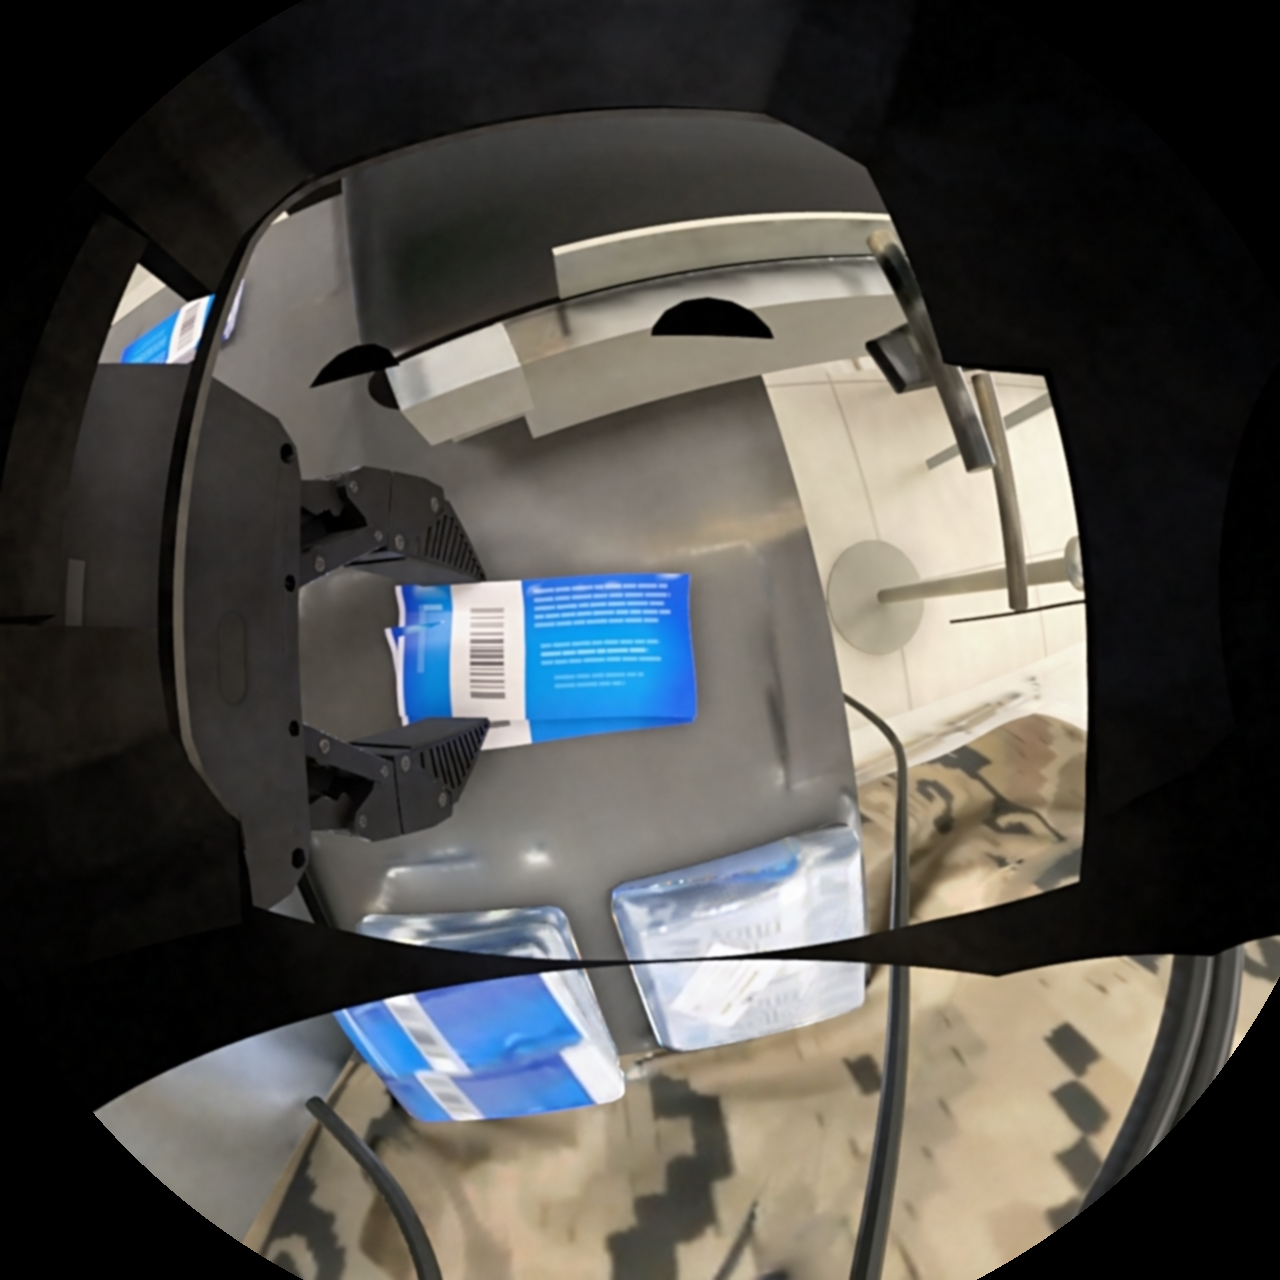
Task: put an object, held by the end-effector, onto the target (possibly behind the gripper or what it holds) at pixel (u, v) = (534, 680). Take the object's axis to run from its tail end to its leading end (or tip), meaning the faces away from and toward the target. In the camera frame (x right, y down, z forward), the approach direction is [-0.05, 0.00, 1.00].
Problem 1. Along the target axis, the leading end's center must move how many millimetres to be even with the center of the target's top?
Unclear from nearly end-on: roughly 0 to 10 mm. A look from the side would help.
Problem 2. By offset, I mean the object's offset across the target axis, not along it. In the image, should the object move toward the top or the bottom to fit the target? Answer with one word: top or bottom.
bottom
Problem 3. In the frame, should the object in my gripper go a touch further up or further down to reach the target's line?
down
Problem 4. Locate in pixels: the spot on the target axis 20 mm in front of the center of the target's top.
[526, 684]
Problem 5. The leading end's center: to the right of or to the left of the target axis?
right
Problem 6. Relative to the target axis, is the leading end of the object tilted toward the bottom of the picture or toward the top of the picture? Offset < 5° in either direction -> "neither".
neither
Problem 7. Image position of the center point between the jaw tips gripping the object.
[461, 651]
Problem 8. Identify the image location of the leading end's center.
[535, 658]
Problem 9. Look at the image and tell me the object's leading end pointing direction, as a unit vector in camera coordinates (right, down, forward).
[0.03, 0.00, 1.00]
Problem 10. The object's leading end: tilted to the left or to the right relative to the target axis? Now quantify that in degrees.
right, 5°
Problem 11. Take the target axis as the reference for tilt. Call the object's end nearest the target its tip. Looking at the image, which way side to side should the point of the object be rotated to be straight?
Left
